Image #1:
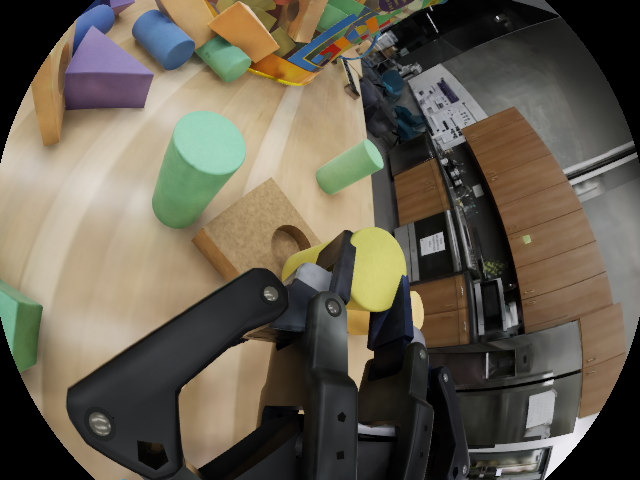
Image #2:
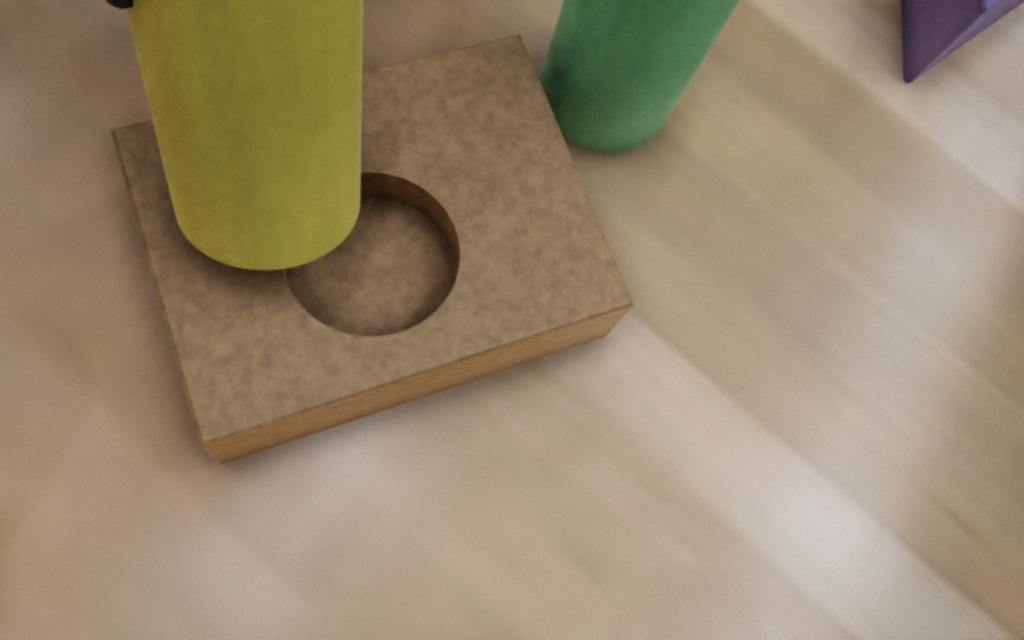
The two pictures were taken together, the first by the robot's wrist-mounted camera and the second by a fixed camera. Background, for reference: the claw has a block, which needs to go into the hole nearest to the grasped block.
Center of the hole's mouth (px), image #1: (293, 249)
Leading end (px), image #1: (306, 277)
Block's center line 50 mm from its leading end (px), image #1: (348, 273)
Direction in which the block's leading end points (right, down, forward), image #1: [-0.48, 0.19, 0.85]
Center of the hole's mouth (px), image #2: (371, 252)
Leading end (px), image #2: (269, 203)
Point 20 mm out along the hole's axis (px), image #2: (371, 215)
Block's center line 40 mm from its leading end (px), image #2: (251, 47)
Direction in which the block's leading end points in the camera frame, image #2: [-0.14, 0.58, 0.80]
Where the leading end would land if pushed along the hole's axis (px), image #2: (273, 219)
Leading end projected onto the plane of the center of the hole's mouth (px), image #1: (299, 279)

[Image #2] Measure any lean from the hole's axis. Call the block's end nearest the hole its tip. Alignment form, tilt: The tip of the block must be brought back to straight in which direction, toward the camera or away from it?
The tip must be brought back 18° away from the camera.

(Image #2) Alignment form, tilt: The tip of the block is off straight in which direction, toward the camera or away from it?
The tip is off straight by 18° toward the camera.

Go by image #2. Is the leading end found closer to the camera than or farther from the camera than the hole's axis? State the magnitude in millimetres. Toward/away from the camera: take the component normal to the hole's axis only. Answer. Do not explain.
Farther, 10.5 mm

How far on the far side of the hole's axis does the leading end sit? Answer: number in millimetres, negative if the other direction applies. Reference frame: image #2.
10.5

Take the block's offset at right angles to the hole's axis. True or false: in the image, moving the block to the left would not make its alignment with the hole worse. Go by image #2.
False
